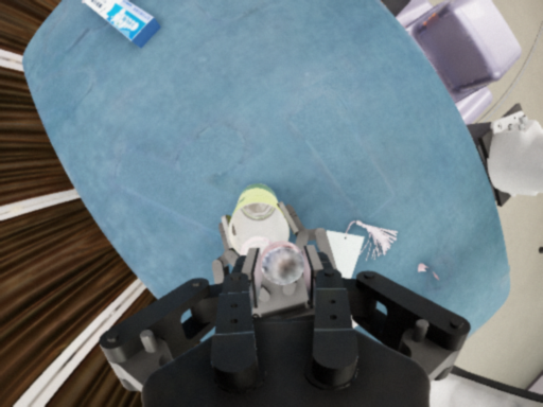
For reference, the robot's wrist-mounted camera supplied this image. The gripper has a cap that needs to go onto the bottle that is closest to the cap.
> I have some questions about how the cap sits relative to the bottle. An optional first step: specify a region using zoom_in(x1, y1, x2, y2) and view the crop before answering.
zoom_in(220, 170, 350, 300)
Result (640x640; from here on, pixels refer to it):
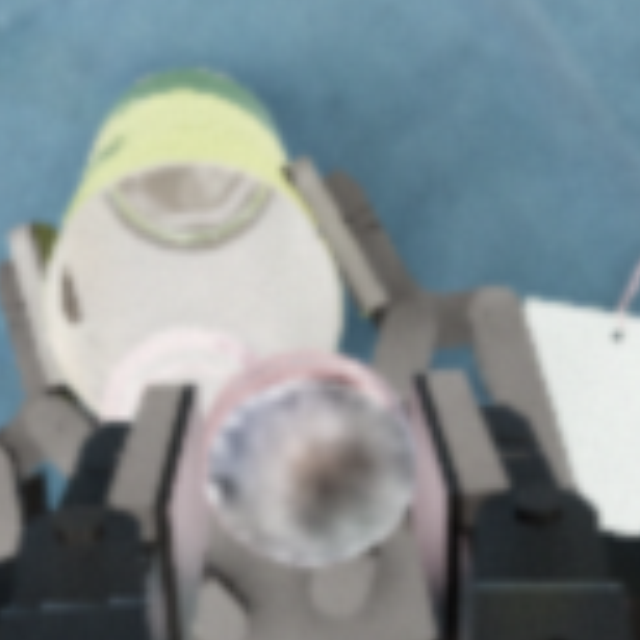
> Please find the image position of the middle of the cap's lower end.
(306, 448)
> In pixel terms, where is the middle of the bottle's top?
(194, 435)
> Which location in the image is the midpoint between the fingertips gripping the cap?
(307, 466)
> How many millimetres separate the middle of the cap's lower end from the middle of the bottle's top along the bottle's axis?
30 mm
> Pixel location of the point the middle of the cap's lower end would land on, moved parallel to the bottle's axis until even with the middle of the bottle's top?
(300, 370)
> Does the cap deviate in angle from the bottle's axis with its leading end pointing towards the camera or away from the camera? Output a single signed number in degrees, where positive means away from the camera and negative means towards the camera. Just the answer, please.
-1
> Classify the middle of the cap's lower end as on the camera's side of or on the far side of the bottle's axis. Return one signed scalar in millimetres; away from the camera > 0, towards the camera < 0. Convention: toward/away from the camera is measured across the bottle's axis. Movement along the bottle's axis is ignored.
-12
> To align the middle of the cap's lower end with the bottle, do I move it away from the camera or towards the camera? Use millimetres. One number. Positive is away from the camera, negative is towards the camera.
12
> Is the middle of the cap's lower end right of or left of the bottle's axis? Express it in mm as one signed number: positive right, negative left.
16
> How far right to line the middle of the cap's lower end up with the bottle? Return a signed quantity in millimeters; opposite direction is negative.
-16
